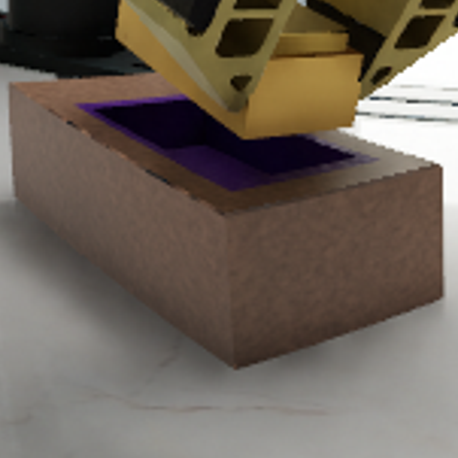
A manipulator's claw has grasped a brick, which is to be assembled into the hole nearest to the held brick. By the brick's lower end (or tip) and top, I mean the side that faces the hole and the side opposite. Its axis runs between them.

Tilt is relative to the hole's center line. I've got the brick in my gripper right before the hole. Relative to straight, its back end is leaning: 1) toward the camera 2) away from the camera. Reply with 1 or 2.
1
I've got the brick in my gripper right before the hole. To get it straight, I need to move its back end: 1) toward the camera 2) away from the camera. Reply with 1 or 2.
2
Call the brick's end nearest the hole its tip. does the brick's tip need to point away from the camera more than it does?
no
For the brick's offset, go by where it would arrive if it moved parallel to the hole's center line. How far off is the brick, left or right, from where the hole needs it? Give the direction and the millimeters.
3.3 mm right
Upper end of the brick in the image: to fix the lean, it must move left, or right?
left
